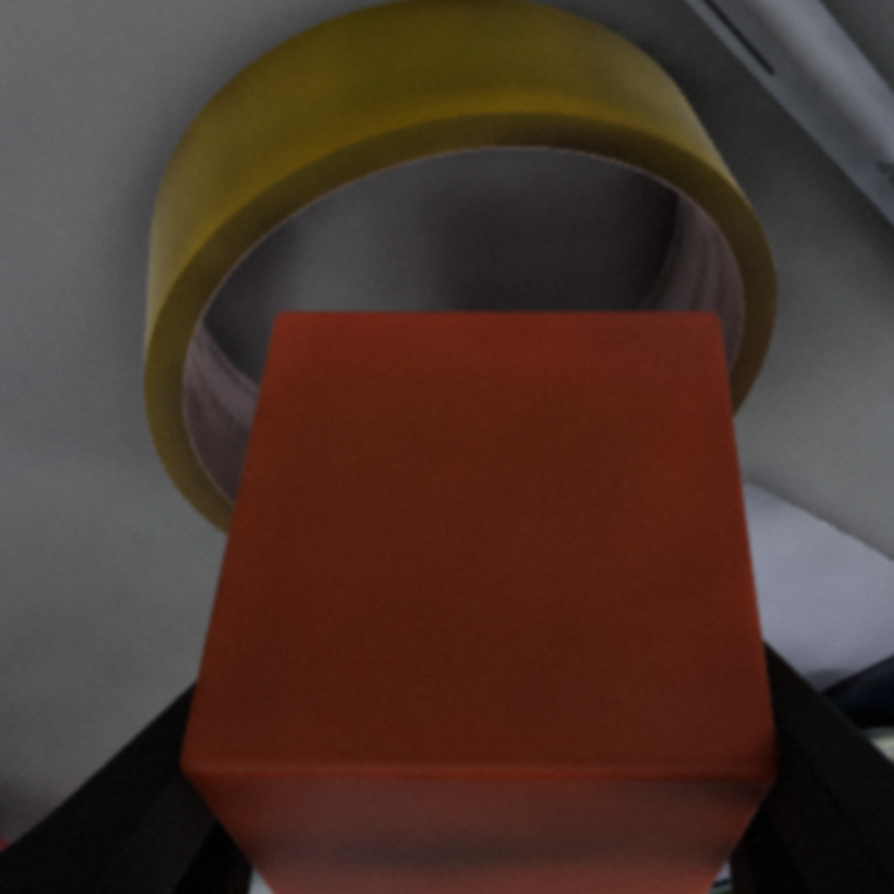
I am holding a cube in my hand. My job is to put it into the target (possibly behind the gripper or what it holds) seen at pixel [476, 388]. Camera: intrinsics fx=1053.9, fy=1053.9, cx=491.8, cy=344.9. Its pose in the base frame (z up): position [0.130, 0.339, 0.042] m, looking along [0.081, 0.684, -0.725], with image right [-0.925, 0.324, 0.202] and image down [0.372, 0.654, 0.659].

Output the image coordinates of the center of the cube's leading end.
[497, 438]
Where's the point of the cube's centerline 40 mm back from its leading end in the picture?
[495, 762]
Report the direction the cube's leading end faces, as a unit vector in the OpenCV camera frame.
[0.01, -0.77, 0.64]
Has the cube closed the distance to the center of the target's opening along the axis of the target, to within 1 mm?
no
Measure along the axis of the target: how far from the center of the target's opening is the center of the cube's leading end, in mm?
13 mm
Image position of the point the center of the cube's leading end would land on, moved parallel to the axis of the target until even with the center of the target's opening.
[478, 369]
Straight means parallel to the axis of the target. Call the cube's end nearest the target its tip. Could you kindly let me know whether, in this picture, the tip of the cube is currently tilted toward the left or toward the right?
The tip is tilted toward the right.
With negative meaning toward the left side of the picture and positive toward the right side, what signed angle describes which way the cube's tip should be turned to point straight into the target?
-13°
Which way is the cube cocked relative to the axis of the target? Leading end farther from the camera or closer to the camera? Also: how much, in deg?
closer, 6 degrees
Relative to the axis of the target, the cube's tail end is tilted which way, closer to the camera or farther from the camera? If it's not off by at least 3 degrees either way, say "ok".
farther
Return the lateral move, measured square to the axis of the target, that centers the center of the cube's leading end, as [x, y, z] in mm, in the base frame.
[1.4, 3.3, 0.0]
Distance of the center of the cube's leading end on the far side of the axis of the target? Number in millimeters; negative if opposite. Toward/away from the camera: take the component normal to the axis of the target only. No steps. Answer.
-3
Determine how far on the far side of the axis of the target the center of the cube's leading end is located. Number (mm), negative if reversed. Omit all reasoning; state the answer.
-3
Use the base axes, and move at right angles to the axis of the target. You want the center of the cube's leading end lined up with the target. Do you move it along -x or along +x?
+x
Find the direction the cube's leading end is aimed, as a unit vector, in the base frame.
[-0.25, -0.07, -0.97]
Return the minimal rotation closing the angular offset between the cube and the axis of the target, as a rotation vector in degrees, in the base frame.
[4, -14, 0]
